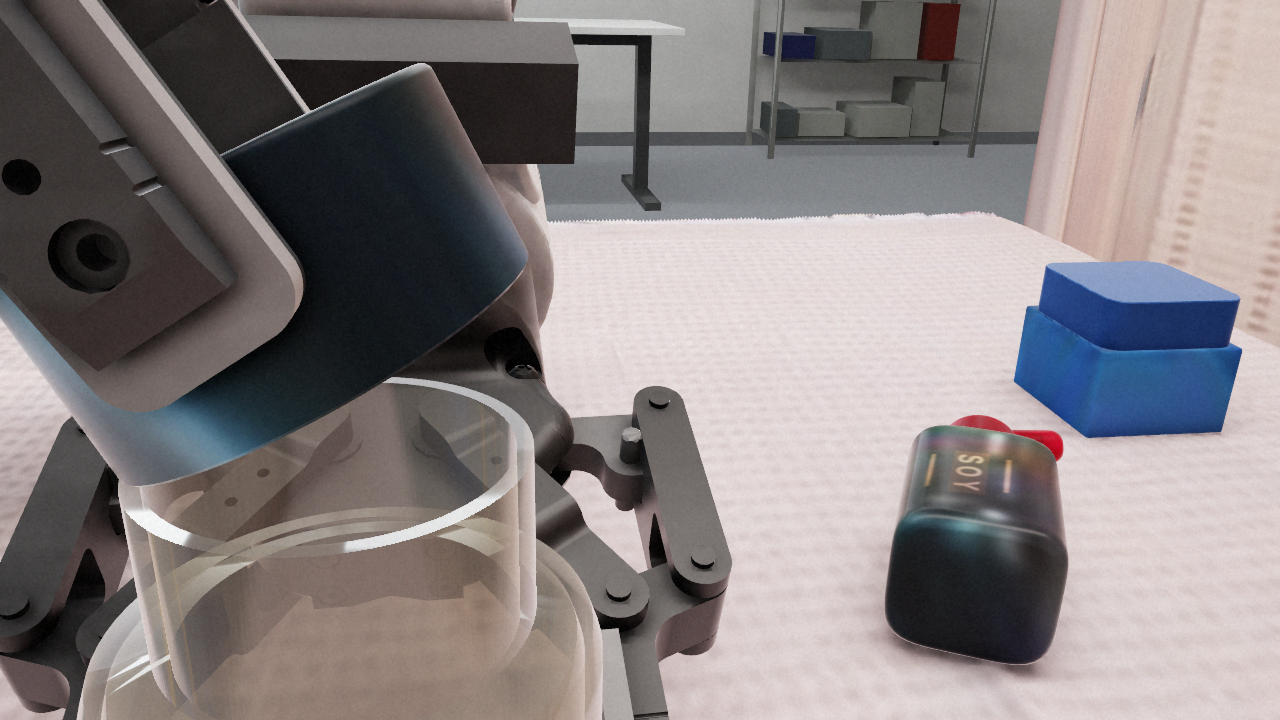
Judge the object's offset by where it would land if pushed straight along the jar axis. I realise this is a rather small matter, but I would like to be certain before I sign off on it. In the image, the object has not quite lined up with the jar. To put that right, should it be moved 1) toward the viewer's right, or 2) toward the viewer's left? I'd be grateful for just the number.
2
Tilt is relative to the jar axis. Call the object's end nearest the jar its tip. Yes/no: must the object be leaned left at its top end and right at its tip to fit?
no
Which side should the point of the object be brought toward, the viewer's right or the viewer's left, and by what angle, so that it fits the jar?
The viewer's left, 25°
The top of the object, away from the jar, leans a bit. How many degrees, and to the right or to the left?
25° to the left
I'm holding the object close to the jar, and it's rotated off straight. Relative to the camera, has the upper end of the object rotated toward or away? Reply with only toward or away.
away
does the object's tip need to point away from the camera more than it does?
yes
